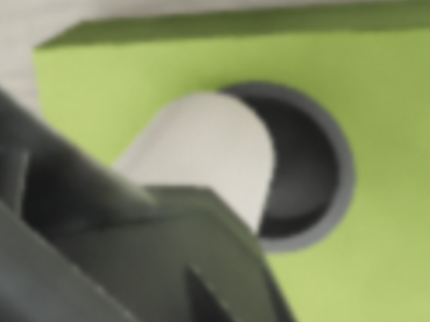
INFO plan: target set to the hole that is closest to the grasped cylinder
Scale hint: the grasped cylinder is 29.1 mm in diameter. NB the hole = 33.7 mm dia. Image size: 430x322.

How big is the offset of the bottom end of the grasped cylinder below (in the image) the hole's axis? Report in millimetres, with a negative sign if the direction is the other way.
-3.0

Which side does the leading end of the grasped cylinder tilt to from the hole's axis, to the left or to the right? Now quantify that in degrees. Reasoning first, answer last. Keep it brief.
Leading end at (207, 156)
10 mm back along its center line: (200, 170)
If it were straight, that would be at (194, 173)
The difference has a component of 5.3 px to the right
At about 4.63 px/mm, that's 5.3 / 4.63 = 1.1 mm
Its rear end leans asin(1.1 / 10) = 6° that way, so its leading end points to the left
So: 6° left

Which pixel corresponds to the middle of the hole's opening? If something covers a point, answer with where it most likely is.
(262, 169)

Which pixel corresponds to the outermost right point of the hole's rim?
(339, 178)

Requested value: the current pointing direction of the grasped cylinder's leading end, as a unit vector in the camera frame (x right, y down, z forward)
[0.19, -0.16, 0.97]

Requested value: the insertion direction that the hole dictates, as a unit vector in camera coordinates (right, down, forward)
[0.30, -0.23, 0.92]

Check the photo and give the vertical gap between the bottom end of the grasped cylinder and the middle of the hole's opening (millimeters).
3.5

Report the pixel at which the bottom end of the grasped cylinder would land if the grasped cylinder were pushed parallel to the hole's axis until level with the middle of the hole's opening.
(211, 150)

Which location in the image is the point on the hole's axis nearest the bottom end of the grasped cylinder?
(258, 175)

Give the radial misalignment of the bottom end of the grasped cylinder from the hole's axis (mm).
12.0

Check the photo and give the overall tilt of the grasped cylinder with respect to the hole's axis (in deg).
8
